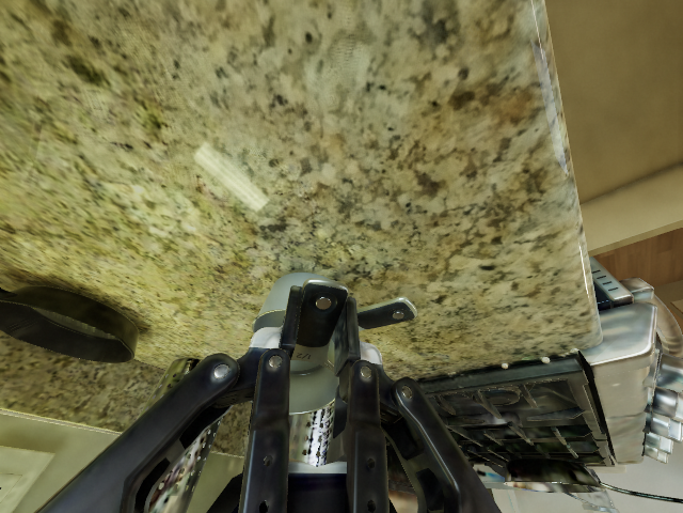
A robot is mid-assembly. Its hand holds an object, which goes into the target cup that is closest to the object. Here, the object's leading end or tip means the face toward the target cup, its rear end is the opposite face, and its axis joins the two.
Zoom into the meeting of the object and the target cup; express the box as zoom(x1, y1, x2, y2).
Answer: zoom(210, 260, 400, 450)
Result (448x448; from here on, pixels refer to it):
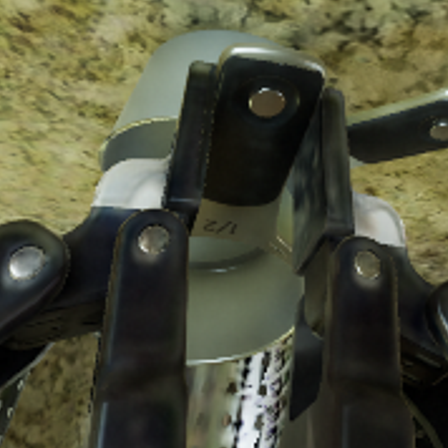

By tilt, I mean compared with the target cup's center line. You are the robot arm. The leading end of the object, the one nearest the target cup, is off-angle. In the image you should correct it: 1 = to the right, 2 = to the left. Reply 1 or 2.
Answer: 1

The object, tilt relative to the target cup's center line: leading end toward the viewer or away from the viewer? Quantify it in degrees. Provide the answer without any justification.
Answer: 15° away

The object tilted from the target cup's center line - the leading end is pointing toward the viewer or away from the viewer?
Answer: Away

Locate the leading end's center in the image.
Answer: (205, 213)

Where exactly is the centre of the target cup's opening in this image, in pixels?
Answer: (212, 181)

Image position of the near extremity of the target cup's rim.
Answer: (225, 124)

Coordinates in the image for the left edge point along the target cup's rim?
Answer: (101, 161)

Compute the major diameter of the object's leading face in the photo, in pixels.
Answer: 181

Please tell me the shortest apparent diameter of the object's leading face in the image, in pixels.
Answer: 117

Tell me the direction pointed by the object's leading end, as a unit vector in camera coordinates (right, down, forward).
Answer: [-0.08, -0.51, 0.86]

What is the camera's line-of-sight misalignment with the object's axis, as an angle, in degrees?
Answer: 53

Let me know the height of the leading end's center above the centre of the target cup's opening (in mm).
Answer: 12

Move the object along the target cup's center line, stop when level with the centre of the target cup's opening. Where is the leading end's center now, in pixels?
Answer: (212, 182)

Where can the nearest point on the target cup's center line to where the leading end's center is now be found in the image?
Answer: (205, 212)

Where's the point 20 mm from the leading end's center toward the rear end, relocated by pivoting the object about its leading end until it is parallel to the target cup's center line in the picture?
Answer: (192, 271)
